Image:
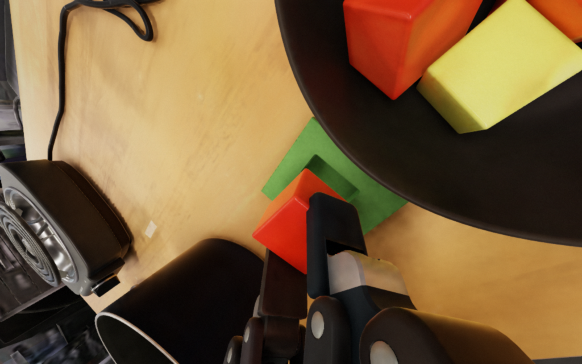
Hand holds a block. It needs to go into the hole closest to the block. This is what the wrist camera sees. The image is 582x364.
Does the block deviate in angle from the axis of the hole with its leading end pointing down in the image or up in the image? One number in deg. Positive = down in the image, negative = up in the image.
-11
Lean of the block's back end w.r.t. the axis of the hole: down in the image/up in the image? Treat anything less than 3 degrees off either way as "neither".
Down
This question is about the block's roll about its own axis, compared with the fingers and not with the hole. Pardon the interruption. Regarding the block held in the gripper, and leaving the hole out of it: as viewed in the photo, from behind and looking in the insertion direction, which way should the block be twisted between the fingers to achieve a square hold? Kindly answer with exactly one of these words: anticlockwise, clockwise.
anticlockwise
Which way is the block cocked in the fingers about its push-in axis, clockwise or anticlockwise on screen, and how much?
clockwise, 5°
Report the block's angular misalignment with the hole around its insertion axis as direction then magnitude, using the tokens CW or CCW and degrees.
CW 5
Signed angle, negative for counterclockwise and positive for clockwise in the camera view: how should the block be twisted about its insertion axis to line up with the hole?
-5°
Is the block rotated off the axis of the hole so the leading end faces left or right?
Left
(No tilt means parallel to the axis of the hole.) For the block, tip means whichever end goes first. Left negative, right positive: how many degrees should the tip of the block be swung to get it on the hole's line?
8°
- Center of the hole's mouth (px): (319,191)
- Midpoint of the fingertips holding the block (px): (306,220)
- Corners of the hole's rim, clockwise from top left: (315,153), (361,191), (323,226), (284,192)
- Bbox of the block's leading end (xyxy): [268, 166, 357, 238]
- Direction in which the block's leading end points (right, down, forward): [0.25, -0.51, 0.82]
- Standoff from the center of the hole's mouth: 22.3 mm
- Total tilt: 13 degrees
